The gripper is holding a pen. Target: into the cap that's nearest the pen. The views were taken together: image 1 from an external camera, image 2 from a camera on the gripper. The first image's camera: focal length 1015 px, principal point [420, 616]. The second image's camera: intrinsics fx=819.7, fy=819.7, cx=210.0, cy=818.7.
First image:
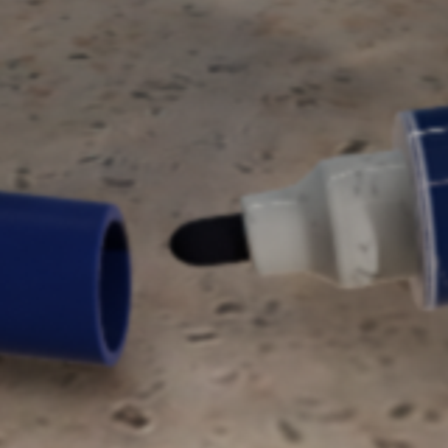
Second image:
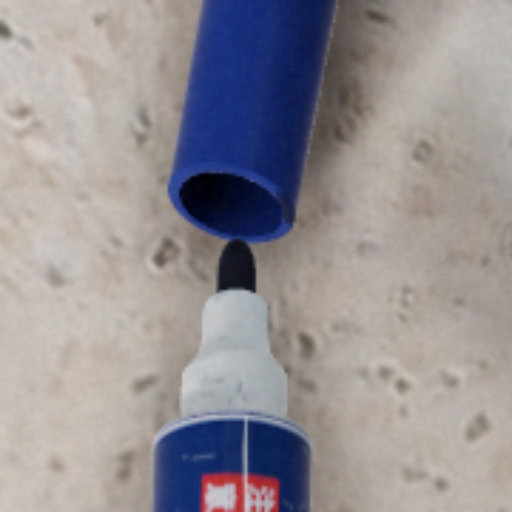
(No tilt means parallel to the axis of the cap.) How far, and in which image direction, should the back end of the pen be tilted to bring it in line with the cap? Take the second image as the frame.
9° to the left
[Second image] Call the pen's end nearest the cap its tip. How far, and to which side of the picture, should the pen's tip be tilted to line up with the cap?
9° to the right
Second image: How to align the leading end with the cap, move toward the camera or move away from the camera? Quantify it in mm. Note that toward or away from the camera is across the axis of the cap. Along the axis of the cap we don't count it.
away, 4.1 mm
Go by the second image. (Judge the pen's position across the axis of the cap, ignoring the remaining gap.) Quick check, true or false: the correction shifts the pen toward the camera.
False
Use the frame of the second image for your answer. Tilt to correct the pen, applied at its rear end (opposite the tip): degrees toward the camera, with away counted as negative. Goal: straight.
-10°
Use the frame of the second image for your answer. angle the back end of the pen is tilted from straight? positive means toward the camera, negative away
+10°
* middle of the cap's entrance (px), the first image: [115, 287]
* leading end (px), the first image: [169, 247]
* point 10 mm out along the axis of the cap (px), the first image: [216, 298]
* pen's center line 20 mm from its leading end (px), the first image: [370, 220]
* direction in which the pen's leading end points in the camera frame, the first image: [-0.99, 0.16, -0.07]
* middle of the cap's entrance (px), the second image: [231, 207]
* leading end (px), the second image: [237, 241]
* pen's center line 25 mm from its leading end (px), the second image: [232, 458]
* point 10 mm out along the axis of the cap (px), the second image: [214, 297]
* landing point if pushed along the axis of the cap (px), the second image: [246, 190]
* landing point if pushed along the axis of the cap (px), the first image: [113, 241]
